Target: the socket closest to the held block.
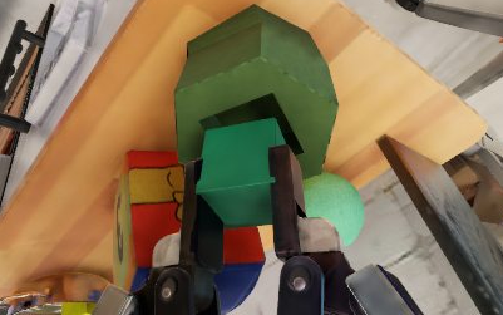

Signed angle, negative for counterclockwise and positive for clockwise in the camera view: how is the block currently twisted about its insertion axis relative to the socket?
8°

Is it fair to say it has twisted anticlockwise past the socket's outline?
No

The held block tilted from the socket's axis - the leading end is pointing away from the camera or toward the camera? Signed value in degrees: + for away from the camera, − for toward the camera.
-11

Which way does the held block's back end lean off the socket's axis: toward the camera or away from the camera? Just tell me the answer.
away

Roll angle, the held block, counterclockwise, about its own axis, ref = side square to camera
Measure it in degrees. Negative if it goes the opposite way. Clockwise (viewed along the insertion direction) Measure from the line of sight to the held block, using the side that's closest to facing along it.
+20

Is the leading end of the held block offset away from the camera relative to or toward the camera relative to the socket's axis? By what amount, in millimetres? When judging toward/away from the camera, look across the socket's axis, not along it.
0.6 mm toward

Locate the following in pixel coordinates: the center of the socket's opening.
(252, 137)

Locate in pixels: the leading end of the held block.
(250, 145)

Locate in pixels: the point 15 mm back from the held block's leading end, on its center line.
(249, 175)

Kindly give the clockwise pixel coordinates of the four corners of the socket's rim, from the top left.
(198, 120), (272, 92), (304, 152), (235, 174)

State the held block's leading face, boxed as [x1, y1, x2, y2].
[205, 116, 293, 169]

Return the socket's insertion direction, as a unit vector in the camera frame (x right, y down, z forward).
[0.07, -0.58, 0.81]

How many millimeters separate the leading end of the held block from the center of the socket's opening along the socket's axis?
6.4 mm

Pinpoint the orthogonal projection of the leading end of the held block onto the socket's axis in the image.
(251, 146)

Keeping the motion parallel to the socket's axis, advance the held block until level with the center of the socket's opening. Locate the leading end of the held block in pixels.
(251, 136)
